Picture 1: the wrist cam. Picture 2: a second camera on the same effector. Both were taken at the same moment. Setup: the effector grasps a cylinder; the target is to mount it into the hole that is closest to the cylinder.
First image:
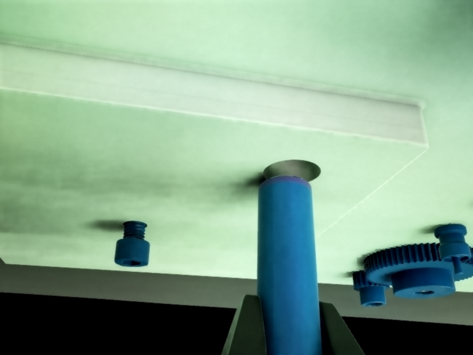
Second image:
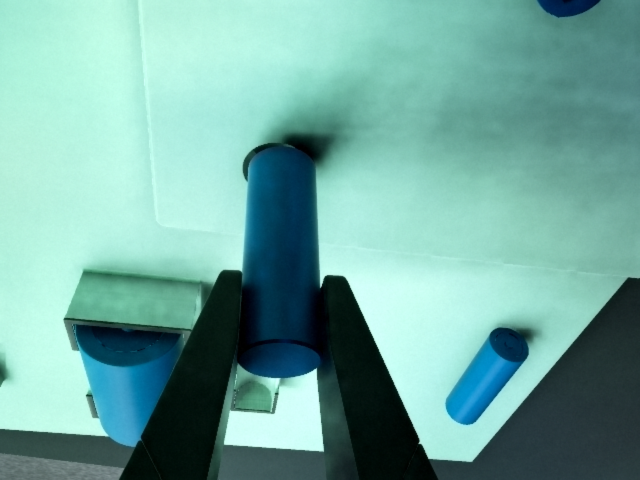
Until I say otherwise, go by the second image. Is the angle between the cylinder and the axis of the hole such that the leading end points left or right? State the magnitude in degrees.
left, 3 degrees
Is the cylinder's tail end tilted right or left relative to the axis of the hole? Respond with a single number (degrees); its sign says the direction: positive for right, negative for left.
+3
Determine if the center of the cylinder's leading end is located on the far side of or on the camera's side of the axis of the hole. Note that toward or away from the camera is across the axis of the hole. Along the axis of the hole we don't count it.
camera's side
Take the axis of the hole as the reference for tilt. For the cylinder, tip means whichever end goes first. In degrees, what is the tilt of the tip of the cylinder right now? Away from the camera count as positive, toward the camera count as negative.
-6°
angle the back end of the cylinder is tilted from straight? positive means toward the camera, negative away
-6°
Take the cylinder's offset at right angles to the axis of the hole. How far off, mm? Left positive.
-1.2 mm
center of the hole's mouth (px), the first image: x=291, y=173
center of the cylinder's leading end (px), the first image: x=284, y=188
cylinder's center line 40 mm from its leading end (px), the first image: x=288, y=324
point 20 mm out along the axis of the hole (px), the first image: x=294, y=238
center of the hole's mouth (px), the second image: x=277, y=171
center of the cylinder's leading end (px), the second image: x=282, y=169
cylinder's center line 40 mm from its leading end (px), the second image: x=280, y=316
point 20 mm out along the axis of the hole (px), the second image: x=271, y=228
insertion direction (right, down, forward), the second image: [0.00, -0.72, 0.70]
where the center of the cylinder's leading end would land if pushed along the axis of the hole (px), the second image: x=283, y=160
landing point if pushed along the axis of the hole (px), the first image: x=284, y=177
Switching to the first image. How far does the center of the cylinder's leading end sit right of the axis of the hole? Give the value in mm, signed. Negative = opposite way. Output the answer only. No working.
-2.2
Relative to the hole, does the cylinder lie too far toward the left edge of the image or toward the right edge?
It lies too far toward the left edge.
